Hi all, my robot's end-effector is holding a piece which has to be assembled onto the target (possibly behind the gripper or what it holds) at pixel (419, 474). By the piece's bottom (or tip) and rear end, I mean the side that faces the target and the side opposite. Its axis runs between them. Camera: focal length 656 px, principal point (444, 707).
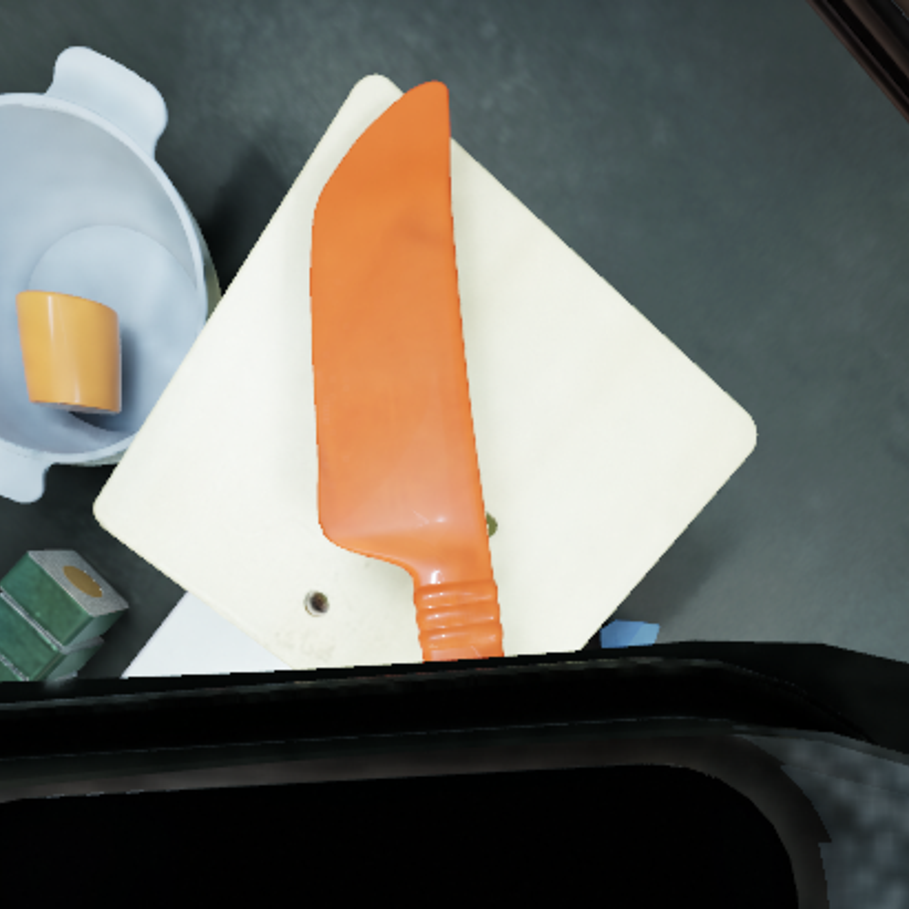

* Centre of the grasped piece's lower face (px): (448, 500)
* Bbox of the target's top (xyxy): [83, 57, 770, 796]
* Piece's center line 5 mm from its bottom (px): (447, 494)
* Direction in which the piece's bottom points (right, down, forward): [0.05, -0.04, 1.00]
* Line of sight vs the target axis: 6 degrees
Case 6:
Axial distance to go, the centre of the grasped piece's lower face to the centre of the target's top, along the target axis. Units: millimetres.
Can't tell exactly from nearly end-on: probably 17 to 39 mm. A look from the side would settle it.
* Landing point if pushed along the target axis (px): (449, 507)
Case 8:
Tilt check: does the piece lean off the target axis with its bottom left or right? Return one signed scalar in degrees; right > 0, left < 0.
+2
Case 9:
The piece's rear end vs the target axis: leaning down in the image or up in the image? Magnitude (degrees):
12 degrees up
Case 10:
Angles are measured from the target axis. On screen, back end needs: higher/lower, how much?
Lower, 12°
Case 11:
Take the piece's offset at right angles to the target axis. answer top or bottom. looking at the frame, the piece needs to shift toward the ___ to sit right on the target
top
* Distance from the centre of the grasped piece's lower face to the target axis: 13.5 mm
